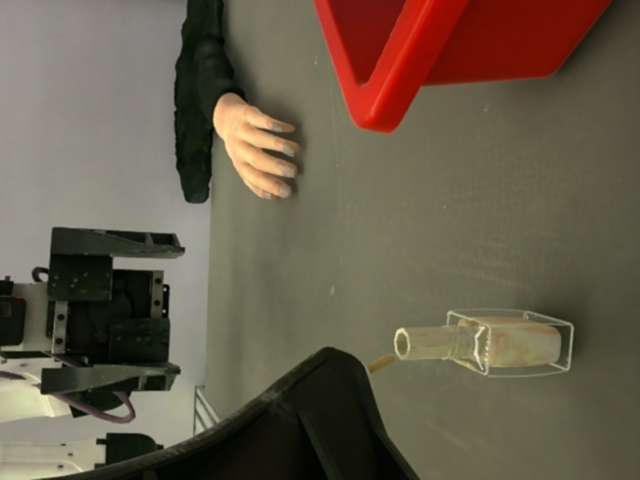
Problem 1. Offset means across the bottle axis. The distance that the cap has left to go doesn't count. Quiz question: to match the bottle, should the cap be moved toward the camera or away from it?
Toward it
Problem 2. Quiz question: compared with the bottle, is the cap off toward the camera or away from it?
Away from it
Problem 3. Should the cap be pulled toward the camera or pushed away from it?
pulled
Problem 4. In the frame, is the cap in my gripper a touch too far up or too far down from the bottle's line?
down
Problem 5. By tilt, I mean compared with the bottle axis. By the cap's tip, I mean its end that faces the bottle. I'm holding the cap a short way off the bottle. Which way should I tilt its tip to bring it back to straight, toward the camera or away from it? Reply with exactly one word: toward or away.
toward
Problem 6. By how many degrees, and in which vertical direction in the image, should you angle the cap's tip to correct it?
12.9° down
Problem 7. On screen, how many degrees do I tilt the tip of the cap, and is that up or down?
12.9°, down
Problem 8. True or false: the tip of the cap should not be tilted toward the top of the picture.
True
